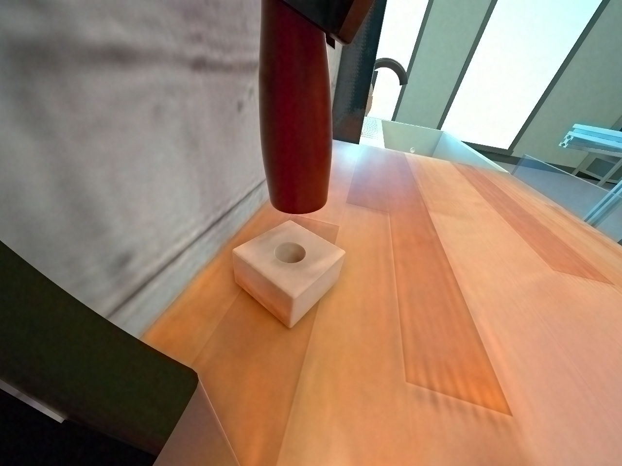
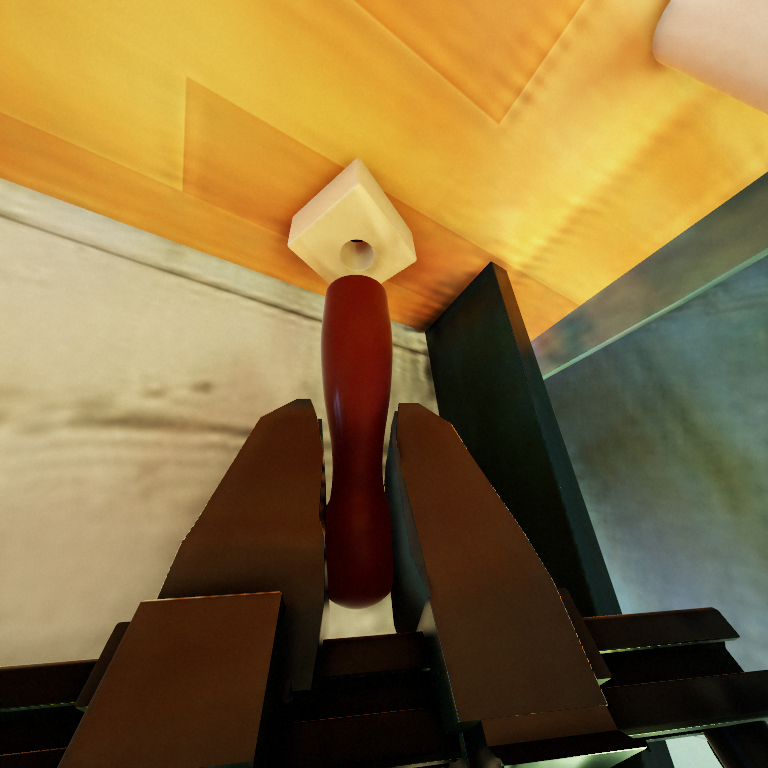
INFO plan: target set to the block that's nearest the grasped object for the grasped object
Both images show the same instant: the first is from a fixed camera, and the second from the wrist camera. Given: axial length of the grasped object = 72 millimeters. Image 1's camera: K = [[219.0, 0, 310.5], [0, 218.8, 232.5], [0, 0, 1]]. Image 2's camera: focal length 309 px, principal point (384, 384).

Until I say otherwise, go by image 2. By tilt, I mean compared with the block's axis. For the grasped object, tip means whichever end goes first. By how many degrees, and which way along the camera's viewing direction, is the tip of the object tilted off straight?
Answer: 8° toward the camera

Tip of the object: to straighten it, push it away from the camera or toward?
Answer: Away
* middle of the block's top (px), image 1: (291, 250)
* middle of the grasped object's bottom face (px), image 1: (299, 200)
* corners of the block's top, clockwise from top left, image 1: (230, 249), (290, 218), (347, 251), (294, 298)
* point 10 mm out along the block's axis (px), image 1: (294, 227)
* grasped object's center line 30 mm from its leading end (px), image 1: (294, 80)
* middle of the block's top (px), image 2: (354, 253)
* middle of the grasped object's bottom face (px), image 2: (356, 296)
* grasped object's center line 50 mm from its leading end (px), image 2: (357, 481)
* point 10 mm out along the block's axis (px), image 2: (354, 274)
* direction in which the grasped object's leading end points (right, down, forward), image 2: [-0.04, -0.90, 0.43]
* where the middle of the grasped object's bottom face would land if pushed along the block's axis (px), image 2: (355, 252)
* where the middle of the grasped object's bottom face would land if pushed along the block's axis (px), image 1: (293, 251)

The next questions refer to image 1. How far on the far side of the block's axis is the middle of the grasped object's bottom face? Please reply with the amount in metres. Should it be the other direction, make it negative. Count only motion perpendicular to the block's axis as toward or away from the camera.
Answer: -0.0004
